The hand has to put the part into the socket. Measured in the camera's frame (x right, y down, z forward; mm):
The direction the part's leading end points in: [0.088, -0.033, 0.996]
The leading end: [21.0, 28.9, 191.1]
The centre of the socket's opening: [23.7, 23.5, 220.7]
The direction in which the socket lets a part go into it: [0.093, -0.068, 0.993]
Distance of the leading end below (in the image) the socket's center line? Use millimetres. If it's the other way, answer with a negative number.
3.4
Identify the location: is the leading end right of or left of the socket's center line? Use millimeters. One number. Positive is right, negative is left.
0.2
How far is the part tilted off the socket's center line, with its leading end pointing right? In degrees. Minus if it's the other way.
-0.3
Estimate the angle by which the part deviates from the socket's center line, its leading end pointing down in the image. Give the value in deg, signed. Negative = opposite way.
2.0
